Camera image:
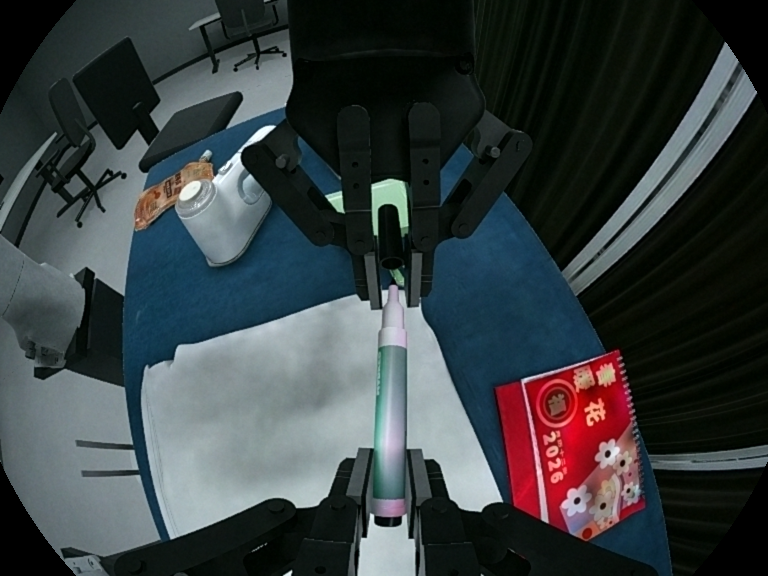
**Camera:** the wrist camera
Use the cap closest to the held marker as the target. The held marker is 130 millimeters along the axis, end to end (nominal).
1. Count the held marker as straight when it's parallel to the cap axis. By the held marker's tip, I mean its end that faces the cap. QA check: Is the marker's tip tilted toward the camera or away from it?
The tip is tilted 7° away from the camera.
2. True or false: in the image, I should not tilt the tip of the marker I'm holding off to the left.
False
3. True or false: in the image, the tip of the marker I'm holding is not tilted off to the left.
True
